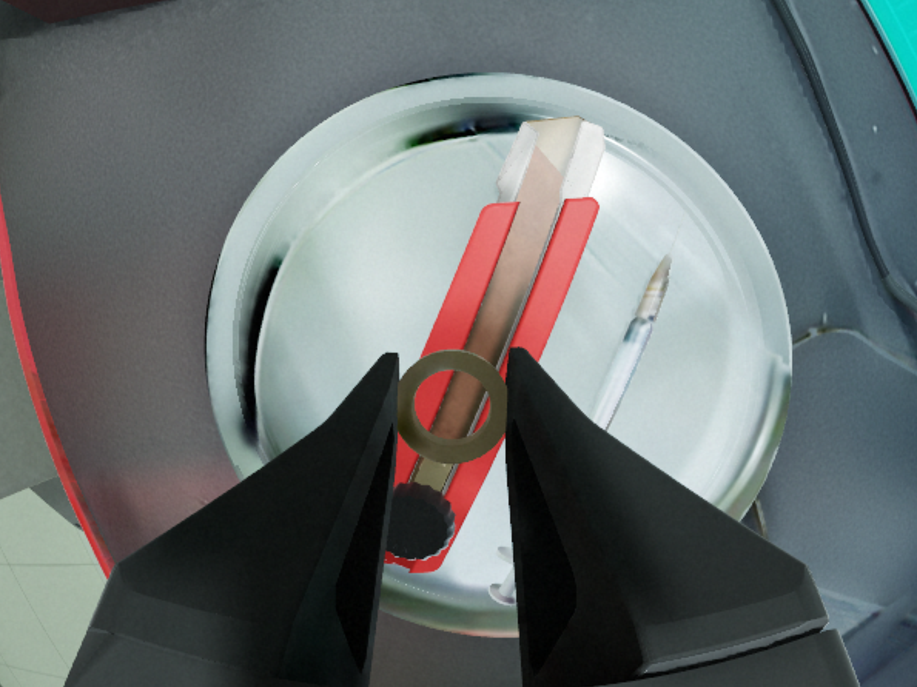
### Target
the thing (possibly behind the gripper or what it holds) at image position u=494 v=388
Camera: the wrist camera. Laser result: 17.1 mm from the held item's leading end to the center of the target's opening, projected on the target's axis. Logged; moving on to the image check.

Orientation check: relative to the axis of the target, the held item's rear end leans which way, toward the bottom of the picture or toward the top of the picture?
up

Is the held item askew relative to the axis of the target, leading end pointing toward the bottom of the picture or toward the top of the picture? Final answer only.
down

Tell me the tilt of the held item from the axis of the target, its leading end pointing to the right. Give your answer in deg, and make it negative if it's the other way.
-4

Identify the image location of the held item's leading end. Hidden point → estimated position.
(452, 403)

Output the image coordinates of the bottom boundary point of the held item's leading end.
(452, 456)

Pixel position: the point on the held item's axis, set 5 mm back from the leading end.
(451, 407)

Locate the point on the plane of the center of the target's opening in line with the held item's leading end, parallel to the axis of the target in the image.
(459, 384)

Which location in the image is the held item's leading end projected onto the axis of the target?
(492, 407)

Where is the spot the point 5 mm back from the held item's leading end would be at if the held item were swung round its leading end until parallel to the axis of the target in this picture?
(449, 409)
